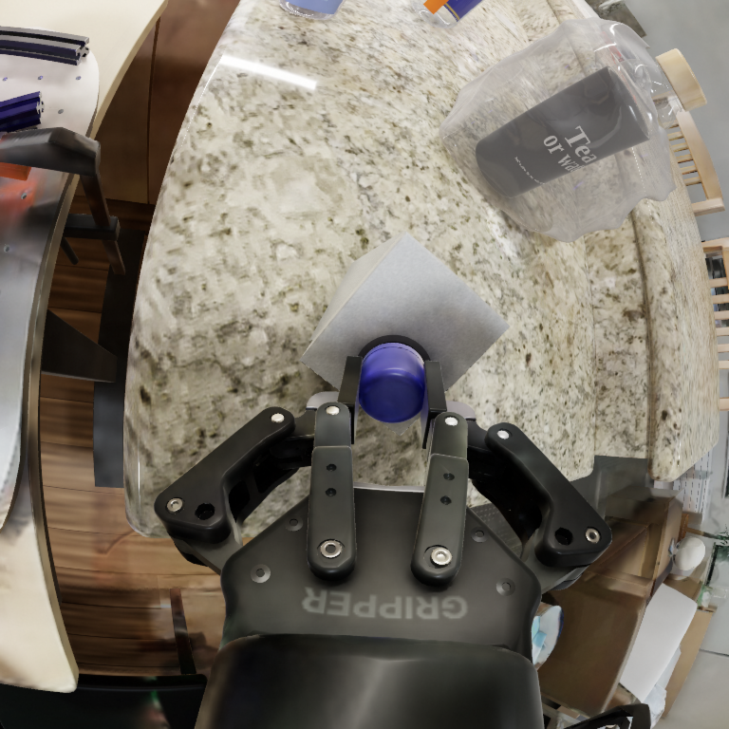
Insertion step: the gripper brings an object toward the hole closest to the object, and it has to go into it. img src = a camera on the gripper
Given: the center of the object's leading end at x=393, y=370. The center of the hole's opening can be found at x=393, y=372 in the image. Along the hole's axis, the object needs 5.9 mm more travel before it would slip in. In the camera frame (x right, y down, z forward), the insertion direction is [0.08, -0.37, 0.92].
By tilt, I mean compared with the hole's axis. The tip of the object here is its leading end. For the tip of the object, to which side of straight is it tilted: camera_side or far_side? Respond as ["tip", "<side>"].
["tip", "camera_side"]

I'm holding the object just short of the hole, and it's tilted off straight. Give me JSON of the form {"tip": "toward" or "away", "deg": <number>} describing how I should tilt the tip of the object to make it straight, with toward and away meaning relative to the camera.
{"tip": "away", "deg": 10}

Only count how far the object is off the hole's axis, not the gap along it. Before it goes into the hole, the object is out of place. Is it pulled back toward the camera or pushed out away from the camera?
Pulled back

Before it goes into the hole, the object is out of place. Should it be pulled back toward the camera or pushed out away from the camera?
Pushed out

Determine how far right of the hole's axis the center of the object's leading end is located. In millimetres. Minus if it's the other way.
-0.2
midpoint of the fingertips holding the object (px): x=392, y=376
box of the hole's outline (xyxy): [361, 341, 425, 400]
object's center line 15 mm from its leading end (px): x=392, y=388
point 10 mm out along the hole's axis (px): x=393, y=380
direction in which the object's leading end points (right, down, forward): [0.08, -0.52, 0.85]
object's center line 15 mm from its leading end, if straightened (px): x=392, y=383
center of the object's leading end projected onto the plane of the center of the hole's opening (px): x=393, y=366
